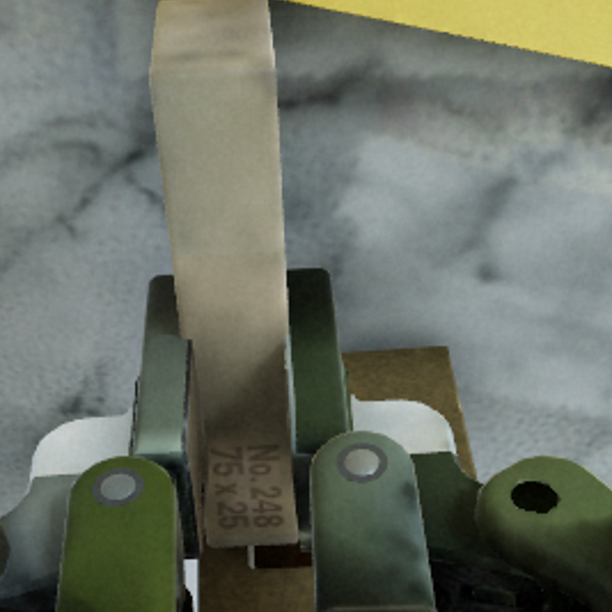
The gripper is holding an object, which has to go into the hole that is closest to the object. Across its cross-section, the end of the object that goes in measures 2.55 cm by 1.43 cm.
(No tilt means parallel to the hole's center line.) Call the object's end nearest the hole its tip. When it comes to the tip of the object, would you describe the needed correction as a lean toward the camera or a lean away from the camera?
Away
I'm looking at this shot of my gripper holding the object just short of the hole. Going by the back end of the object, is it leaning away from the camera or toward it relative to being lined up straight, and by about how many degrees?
Away from the camera, 8°
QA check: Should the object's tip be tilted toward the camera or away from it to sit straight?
The tip should be tilted 8° away from the camera.
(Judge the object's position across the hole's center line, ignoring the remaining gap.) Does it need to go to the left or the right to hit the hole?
right
